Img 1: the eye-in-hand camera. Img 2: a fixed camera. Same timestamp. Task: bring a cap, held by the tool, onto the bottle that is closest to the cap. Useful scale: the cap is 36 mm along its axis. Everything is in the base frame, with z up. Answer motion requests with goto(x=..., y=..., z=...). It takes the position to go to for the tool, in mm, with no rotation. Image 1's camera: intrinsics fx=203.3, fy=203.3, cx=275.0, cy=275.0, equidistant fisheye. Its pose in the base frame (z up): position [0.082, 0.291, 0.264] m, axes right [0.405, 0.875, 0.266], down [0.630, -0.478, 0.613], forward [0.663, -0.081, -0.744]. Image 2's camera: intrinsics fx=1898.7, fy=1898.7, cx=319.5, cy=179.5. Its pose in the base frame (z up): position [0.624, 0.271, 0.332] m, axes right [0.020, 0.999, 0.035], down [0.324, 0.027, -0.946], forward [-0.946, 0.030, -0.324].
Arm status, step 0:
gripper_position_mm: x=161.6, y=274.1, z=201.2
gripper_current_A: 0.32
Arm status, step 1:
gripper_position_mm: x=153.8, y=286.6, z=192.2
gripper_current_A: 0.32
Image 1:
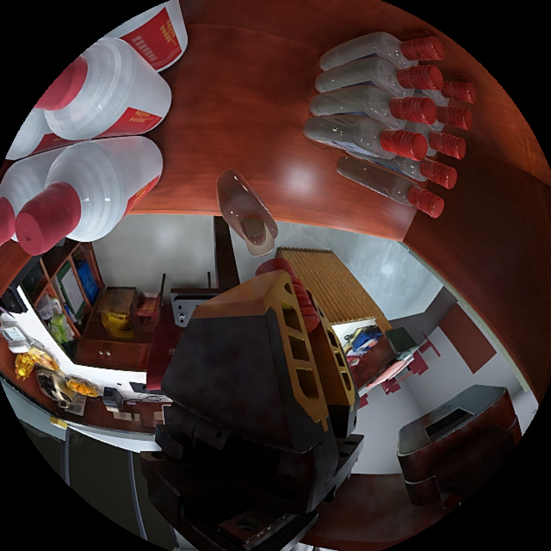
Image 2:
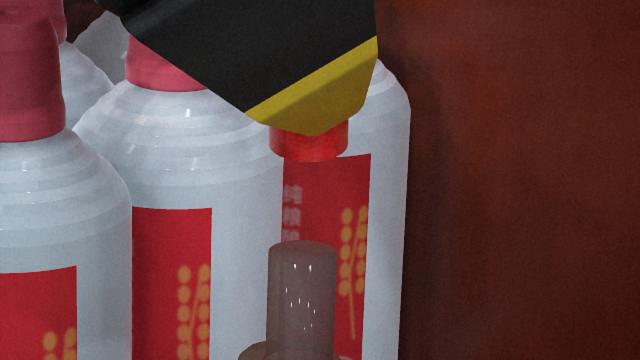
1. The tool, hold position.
goto(x=153.8, y=286.6, z=192.2)
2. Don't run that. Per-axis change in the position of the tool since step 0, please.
x=-7.8, y=12.5, z=-9.0
